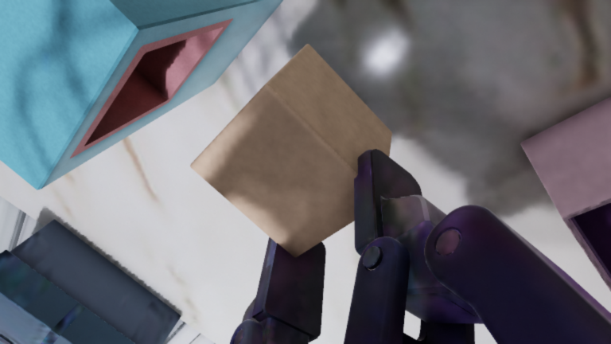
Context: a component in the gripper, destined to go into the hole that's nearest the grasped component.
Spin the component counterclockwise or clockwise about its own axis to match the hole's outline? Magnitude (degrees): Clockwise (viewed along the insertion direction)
clockwise, 2°
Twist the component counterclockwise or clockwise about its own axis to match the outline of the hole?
clockwise
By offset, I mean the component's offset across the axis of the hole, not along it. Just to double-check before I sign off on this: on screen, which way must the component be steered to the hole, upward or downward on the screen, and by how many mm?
Downward, 18.2 mm
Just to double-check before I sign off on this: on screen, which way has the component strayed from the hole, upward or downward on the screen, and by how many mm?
Upward, 18.2 mm
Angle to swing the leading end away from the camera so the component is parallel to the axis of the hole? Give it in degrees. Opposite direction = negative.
2
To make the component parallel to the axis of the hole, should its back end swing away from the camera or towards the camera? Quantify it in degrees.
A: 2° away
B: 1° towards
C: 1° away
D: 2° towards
D
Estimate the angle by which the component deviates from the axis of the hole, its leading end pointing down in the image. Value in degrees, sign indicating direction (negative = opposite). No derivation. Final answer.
1
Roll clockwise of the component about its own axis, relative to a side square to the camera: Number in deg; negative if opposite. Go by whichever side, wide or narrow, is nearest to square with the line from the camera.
-30
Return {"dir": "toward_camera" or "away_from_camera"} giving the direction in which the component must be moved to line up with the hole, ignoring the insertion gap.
{"dir": "away_from_camera"}
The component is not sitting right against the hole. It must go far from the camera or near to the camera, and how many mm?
Far from the camera, by 7.1 mm.
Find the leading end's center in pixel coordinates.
(252, 100)
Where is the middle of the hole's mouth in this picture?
(159, 82)
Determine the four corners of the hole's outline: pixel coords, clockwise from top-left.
(145, 52), (223, 26), (168, 99), (83, 147)
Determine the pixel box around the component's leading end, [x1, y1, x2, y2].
[187, 42, 308, 166]
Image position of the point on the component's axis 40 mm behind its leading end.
(331, 177)
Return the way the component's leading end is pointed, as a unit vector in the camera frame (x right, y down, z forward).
[-0.71, -0.68, -0.21]
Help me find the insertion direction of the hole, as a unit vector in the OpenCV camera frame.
[-0.70, -0.69, -0.19]
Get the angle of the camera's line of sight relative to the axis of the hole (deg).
77°
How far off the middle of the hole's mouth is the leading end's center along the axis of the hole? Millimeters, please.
27.5 mm
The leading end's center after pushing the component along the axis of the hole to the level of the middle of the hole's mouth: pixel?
(192, 40)
